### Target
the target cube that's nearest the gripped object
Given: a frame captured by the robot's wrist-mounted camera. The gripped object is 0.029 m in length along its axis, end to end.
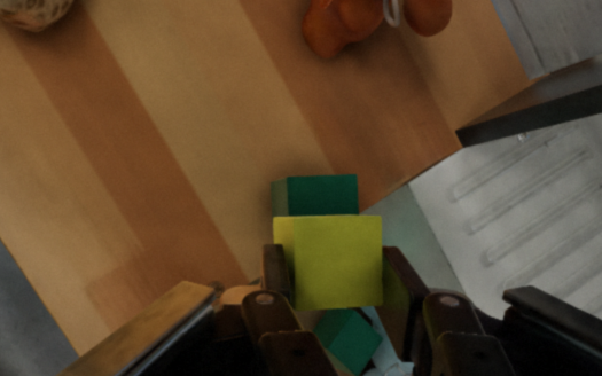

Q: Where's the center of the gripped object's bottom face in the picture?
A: (312, 254)

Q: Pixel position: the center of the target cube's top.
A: (324, 212)

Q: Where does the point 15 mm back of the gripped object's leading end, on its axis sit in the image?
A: (324, 258)

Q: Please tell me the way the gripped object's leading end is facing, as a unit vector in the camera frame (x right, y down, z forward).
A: [-0.20, -0.04, 0.98]

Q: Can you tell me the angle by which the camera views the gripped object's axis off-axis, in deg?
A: 18 degrees

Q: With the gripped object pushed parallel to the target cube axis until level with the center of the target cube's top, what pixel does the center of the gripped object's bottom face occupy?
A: (305, 253)

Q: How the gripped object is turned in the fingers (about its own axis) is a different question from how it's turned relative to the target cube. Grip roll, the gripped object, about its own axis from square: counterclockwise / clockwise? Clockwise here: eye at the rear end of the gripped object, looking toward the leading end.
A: counterclockwise

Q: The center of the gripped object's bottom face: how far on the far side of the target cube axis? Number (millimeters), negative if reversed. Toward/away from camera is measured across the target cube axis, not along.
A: -6.3

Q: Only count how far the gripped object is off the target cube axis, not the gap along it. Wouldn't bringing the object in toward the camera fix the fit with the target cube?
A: No
